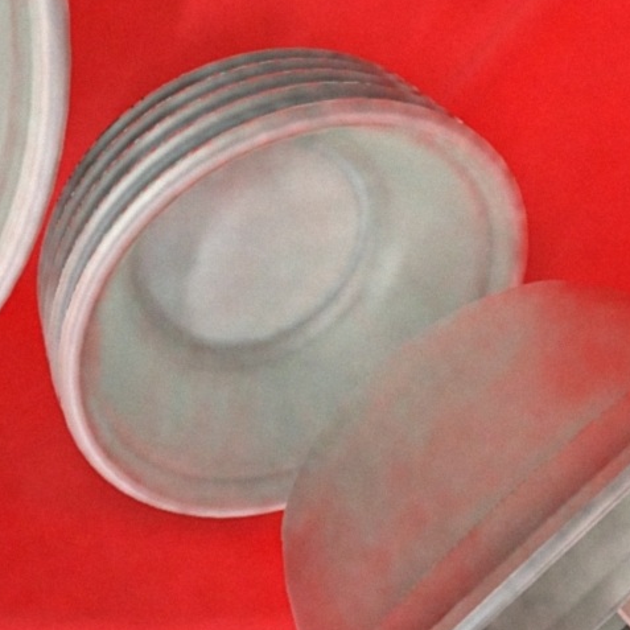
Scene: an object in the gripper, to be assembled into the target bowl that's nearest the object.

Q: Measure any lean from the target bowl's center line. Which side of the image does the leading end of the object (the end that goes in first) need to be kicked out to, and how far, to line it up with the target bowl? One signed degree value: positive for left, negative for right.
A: -4°
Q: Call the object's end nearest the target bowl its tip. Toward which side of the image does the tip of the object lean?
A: Left
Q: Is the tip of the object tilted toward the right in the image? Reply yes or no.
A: no
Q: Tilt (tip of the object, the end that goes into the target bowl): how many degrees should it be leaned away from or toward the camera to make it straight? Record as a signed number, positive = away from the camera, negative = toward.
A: 4°
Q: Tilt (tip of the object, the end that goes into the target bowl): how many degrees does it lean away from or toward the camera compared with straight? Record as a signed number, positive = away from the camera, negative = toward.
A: -4°
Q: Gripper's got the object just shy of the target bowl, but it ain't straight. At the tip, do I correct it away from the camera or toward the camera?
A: Away
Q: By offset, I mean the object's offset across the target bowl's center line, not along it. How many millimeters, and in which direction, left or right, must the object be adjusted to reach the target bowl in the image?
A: 13.6 mm, left
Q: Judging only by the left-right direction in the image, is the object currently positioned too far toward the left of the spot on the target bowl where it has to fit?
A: No
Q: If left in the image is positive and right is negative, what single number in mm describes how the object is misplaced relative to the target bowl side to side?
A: -13.6 mm
